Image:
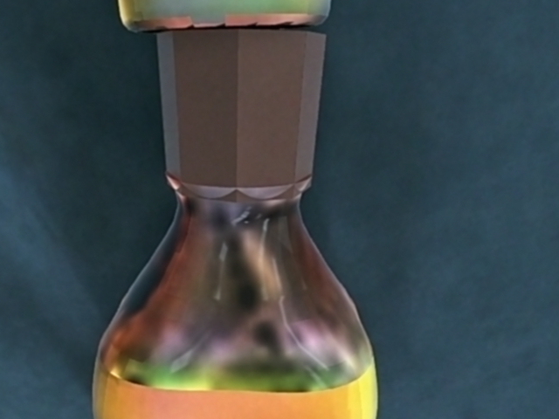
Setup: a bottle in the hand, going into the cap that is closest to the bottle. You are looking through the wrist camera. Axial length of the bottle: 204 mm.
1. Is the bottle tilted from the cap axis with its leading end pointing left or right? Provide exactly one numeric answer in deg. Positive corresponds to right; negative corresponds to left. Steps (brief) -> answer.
Leading end at [240, 33]
50 mm back along its center line: [236, 311]
If it were straight, that would be at [244, 309]
The difference has a component of 7.5 px left
At about 4.35 px/mm, that's 7.5 / 4.35 = 1.7 mm
Its back end leans asin(1.7 / 50) = 2° that way, so its leading end points right
Answer: 2
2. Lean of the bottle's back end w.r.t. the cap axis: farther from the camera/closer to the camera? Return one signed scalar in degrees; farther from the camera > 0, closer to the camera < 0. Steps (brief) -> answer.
Leading end at [240, 33]
50 mm back along its center line: [236, 311]
If it were straight, that would be at [244, 309]
The difference has a component of 2.0 px closer to the camera
At about 2.02 px/mm, that's 2.0 / 2.02 = 1.0 mm
Its back end leans asin(1.0 / 50) = 1° that way, so its leading end points farther from the camera
Answer: -1
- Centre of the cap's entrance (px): [225, 28]
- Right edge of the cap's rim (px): [315, 25]
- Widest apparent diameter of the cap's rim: 179 px
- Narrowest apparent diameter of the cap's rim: 7 px
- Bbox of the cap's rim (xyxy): [136, 23, 315, 32]
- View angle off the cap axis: 88 degrees
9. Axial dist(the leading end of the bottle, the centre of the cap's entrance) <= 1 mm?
Yes
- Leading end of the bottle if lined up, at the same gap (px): [225, 34]
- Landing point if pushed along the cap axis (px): [240, 28]
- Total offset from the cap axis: 2.5 mm
